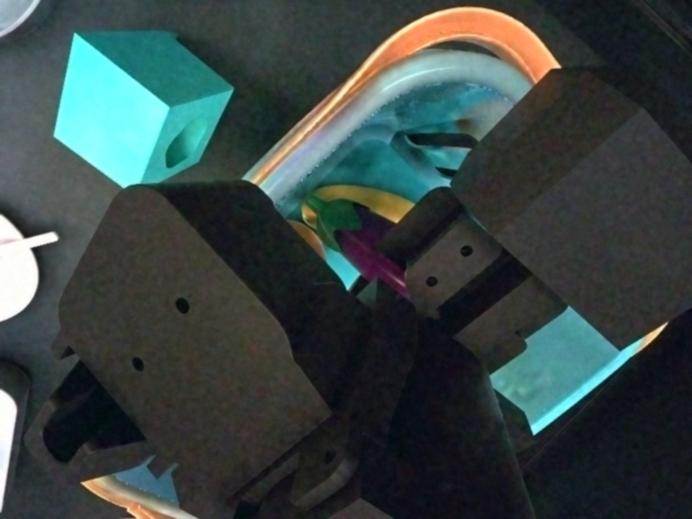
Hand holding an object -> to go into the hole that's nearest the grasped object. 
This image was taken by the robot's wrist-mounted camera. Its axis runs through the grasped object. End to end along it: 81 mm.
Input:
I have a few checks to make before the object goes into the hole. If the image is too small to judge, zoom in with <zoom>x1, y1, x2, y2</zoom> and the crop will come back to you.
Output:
<zoom>60, 0, 430, 370</zoom>
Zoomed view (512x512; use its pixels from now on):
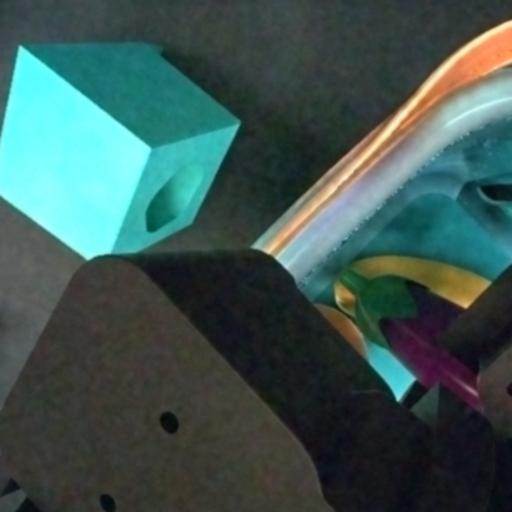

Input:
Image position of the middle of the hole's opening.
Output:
[174, 197]

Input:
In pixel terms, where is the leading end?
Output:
[342, 274]

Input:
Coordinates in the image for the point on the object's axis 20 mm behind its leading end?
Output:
[388, 306]

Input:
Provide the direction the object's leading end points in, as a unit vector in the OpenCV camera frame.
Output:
[-0.81, -0.57, -0.12]

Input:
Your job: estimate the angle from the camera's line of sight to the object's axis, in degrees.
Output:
87°

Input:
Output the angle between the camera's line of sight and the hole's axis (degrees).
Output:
71°

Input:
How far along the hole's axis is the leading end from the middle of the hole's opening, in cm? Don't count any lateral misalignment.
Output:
6.09 cm

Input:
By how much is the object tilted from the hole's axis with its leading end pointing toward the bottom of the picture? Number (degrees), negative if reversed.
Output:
3

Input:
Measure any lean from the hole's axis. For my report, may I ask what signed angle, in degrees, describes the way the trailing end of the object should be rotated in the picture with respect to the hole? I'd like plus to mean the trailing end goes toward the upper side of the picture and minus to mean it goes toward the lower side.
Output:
-3°

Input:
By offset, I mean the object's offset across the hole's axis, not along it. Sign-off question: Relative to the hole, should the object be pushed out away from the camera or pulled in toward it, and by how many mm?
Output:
Out away from the camera, 2.2 mm
